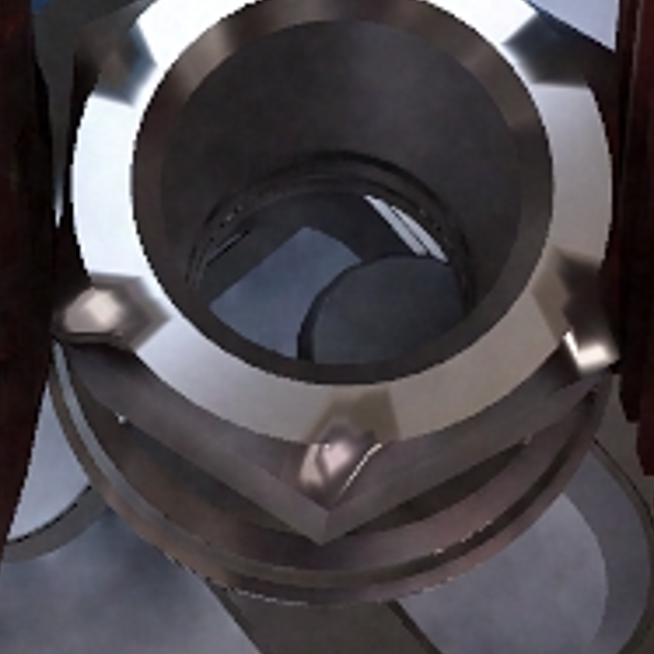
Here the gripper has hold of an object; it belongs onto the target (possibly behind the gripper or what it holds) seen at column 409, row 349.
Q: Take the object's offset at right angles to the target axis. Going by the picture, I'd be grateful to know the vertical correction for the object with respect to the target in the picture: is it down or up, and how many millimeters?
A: Up, 1.1 mm
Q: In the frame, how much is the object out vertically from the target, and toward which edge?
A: 1.1 mm, toward the bottom edge
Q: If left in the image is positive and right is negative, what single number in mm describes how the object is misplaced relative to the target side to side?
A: +5.4 mm
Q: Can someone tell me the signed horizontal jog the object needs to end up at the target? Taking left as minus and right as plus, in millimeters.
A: +5.4 mm
